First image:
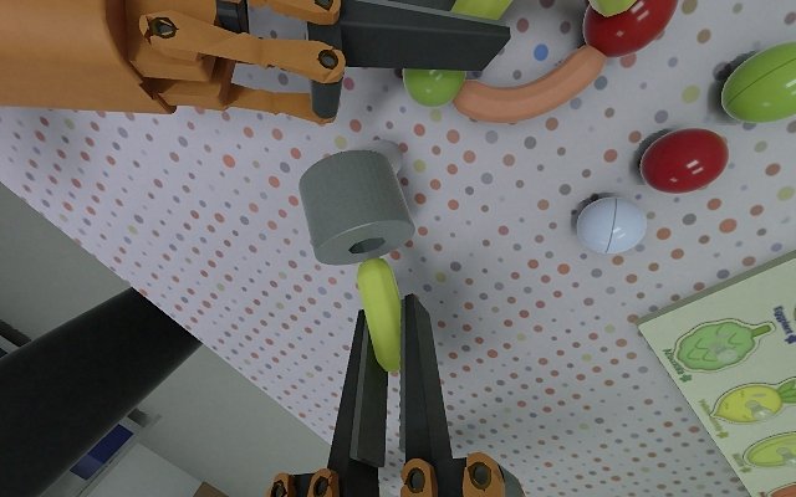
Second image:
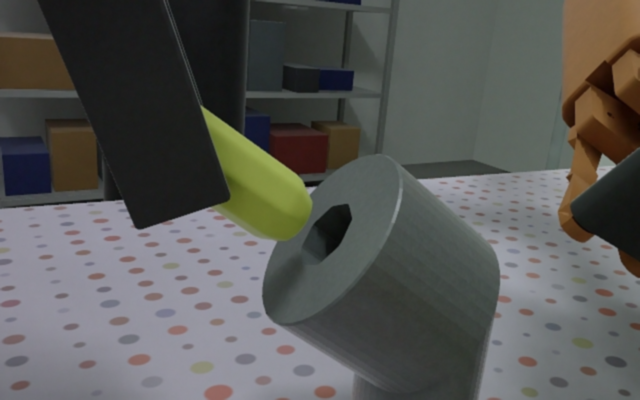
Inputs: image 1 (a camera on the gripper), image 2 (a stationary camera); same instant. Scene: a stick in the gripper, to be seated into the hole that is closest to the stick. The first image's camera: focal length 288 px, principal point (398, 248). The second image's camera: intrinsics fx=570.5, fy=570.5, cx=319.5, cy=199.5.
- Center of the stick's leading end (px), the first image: (371, 261)
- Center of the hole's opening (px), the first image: (367, 245)
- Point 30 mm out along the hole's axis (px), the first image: (384, 301)
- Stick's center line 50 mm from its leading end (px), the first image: (397, 360)
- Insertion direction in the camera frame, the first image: [-0.30, -0.91, 0.29]
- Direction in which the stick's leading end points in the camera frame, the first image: [-0.27, -0.93, 0.24]
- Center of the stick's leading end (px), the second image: (298, 221)
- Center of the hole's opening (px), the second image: (325, 234)
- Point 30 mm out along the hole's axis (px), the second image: (236, 168)
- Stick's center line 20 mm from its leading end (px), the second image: (236, 178)
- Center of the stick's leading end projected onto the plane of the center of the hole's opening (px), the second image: (320, 237)
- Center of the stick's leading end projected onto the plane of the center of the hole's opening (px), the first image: (367, 247)

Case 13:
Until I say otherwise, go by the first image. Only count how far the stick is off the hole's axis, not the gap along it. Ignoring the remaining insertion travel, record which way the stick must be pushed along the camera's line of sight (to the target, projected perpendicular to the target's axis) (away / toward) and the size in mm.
Toward, 1.8 mm

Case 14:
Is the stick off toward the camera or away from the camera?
away from the camera

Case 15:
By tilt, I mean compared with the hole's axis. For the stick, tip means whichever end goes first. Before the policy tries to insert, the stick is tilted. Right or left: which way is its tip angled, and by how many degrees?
Right, 2 degrees

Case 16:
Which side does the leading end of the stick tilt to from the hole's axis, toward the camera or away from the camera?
Toward

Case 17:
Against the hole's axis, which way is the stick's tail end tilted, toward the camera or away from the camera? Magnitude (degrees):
Away, 3°
